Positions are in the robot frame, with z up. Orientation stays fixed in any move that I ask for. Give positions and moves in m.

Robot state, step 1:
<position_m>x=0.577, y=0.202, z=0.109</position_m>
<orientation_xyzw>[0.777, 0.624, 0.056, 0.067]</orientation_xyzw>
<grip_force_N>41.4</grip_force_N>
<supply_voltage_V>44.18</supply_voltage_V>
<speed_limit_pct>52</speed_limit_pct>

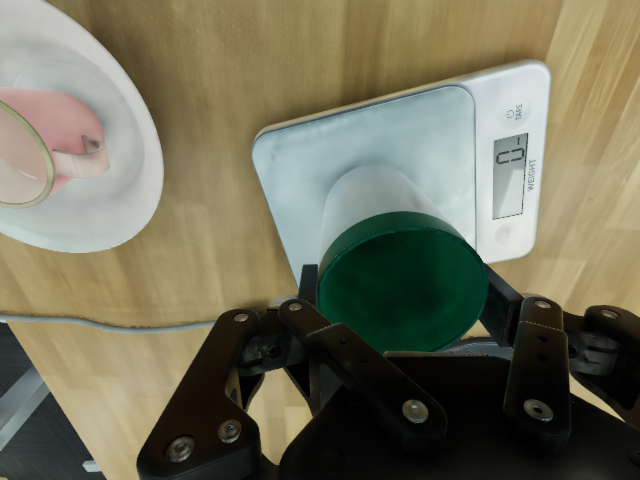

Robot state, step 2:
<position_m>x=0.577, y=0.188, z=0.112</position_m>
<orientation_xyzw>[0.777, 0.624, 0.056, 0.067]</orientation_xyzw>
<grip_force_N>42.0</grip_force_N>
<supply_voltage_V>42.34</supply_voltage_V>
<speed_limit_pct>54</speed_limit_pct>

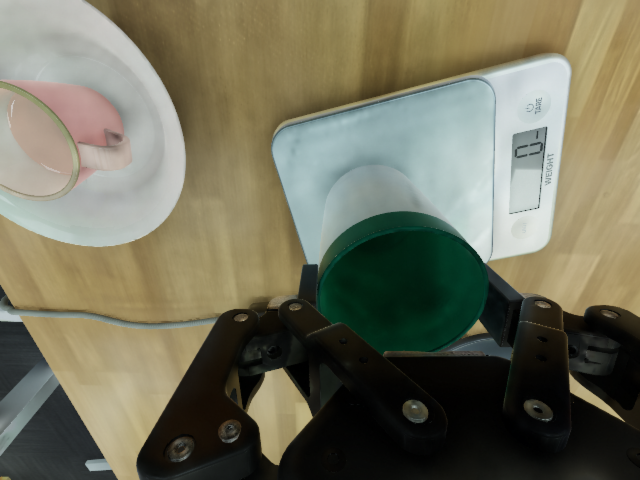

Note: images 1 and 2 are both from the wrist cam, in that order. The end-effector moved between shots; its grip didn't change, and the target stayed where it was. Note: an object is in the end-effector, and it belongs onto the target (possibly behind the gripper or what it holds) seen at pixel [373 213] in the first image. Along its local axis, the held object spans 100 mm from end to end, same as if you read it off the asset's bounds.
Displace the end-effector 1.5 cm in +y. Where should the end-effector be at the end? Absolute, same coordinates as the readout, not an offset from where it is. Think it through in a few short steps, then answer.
Now at x=0.577, y=0.188, z=0.112
Move by x=0.000, y=0.015, z=0.000
x: 0.577 + 0.000 = 0.577
y: 0.188 + 0.015 = 0.203
z: 0.112 + 0.000 = 0.112
So: x=0.577, y=0.203, z=0.112
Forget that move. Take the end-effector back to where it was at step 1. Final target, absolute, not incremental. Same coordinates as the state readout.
x=0.577, y=0.202, z=0.109
